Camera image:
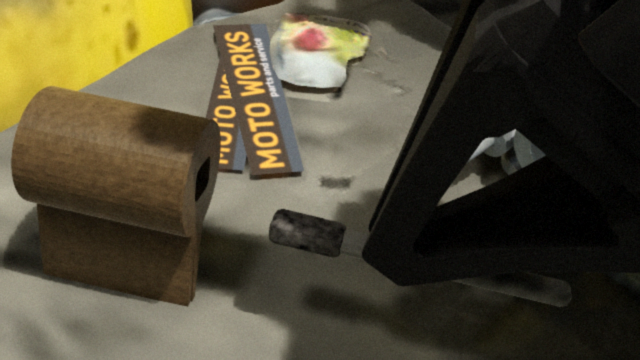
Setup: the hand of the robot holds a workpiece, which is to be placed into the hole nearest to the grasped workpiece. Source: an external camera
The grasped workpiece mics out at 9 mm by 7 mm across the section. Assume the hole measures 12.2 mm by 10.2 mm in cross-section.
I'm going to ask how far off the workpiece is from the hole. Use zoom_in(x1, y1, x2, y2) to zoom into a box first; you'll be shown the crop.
zoom_in(120, 70, 410, 360)
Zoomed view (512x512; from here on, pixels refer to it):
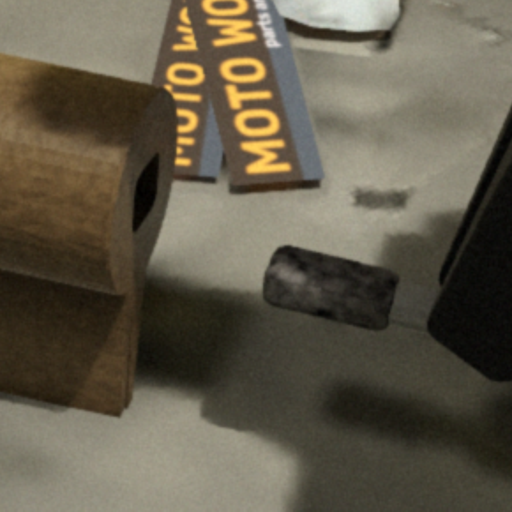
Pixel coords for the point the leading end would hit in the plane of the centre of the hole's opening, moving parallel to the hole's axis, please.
(130, 241)
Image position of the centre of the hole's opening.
(146, 192)
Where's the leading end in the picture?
(267, 272)
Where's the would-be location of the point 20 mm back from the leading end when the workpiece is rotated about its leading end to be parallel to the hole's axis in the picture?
(396, 301)
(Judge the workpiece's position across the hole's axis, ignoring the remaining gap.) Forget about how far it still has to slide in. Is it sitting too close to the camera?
Yes
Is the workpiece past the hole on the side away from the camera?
No
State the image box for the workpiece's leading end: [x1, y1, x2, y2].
[258, 239, 277, 306]
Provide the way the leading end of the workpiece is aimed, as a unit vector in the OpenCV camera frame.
[-0.97, -0.22, 0.09]
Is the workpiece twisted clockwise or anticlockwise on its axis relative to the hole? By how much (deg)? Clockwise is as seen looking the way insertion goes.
anticlockwise, 4.3°
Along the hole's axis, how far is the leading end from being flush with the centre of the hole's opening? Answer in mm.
22 mm
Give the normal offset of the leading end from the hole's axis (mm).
8 mm
